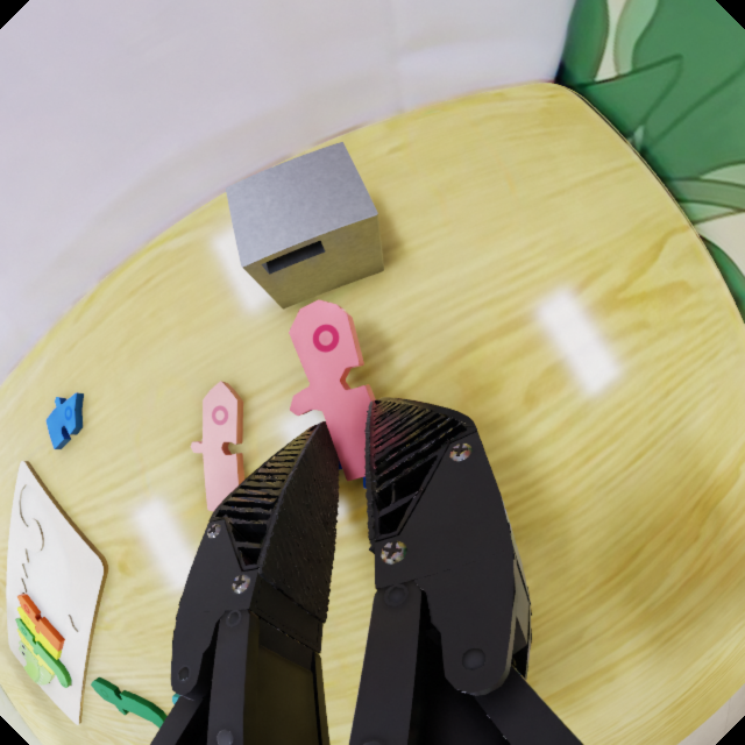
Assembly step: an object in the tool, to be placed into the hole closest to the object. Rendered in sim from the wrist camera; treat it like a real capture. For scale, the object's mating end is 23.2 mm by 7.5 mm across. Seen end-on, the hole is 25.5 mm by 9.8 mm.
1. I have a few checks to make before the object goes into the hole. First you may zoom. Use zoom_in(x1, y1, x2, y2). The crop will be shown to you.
zoom_in(190, 200, 500, 510)
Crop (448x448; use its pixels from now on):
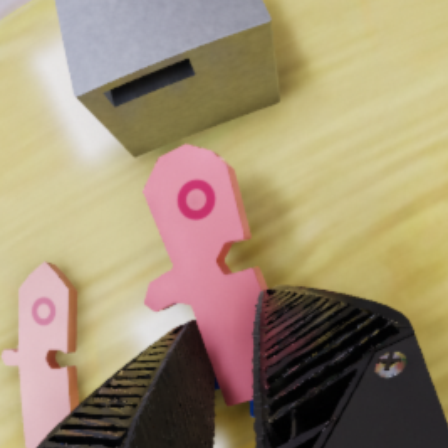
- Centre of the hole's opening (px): [149, 83]
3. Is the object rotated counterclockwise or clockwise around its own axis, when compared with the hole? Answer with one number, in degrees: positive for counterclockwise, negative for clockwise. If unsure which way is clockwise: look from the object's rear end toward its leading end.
10
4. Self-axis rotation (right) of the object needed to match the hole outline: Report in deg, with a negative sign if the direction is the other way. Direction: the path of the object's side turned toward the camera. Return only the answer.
10
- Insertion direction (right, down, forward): [-0.34, -0.93, 0.17]
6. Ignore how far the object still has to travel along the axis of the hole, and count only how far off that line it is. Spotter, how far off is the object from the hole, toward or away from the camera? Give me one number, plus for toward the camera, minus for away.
+2.0 mm
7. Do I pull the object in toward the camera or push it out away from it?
Push it out away from the camera, 2.0 mm.
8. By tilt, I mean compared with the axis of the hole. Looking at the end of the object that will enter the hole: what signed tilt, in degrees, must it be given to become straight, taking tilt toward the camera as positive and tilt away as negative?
-6°
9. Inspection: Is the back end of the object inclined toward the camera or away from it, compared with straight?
The back end is inclined 6° away from the camera.
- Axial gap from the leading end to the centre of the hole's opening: 24.0 mm
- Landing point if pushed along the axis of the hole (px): [154, 77]
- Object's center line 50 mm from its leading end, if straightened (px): [240, 337]
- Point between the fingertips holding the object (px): [237, 317]
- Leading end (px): [177, 152]
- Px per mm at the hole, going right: 3.5
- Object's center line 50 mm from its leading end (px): [243, 335]
